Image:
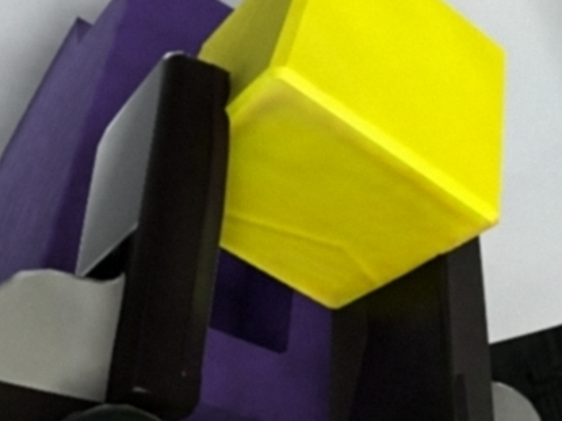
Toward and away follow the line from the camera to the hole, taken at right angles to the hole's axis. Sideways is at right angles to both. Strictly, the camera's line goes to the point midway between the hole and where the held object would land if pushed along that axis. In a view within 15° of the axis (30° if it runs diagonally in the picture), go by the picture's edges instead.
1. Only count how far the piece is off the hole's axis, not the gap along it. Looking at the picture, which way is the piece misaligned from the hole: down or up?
Up
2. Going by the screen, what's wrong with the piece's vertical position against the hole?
It's high
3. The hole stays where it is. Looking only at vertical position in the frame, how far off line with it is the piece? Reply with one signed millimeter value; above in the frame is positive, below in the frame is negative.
+2.3 mm
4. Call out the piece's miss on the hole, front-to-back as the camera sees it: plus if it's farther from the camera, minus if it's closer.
-2.3 mm
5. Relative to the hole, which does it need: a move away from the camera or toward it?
away
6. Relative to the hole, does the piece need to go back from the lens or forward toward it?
Back from the lens, 2.3 mm.
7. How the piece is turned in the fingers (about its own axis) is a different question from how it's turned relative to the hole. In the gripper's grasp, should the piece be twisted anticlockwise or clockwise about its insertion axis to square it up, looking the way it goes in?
Anticlockwise
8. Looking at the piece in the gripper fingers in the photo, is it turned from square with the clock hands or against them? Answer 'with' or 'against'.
with
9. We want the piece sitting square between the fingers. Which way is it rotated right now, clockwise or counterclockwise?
Right now it's rotated clockwise, by 12°.
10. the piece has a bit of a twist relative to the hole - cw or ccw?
cw
